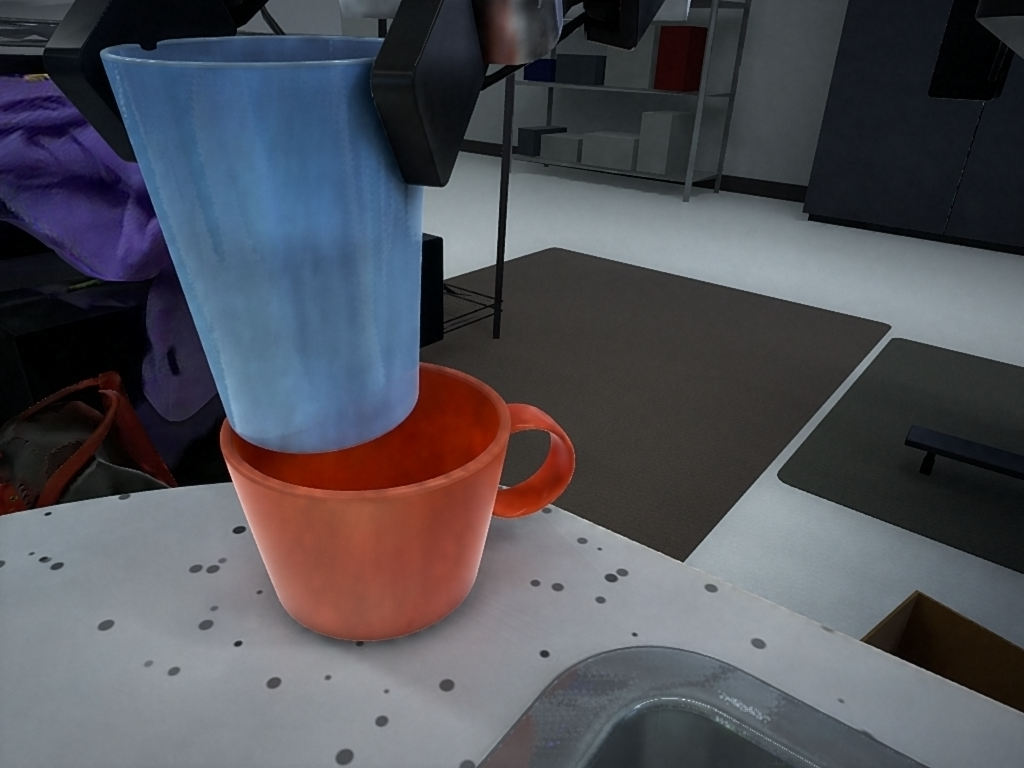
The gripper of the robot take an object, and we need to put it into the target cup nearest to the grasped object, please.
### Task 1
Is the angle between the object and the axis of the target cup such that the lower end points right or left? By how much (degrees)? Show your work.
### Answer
Lower end at [326, 401]
50 mm back along its center line: [288, 150]
If it were straight, that would be at [303, 146]
The difference has a component of 14.4 px left
At about 6.08 px/mm, that's 14.4 / 6.08 = 2.4 mm
Its upper end leans asin(2.4 / 50) = 3° that way, so its lower end points right
Final answer: Right, 3°
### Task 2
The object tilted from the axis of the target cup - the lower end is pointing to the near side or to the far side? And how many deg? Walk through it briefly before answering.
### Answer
If it were straight, the object would be seen about 63° from end-on
It's seen about 59° from end-on
Its upper end leans 63 - 59 = 4° to the near side, so its lower end points to the far side
Final answer: Far side, 4°
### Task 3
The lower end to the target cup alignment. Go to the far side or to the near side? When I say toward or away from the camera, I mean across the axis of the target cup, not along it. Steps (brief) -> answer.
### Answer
Lower end at [326, 401], target cup at [370, 415]
Gap along the axis ≈ 2.9 mm
Pushed straight in, it lands at [327, 413]
Its miss has a component of 5.0 px to the far side
Scale that way ≈ 2.26 px/mm
Offset = 5.0 / 2.26 = 2.2 mm
Final answer: Near side
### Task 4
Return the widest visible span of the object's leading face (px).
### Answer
192 px
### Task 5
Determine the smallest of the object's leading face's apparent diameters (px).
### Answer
97 px
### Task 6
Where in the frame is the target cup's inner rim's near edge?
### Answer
[380, 488]
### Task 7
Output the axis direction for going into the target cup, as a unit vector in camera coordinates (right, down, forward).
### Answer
[-0.04, 0.90, 0.43]
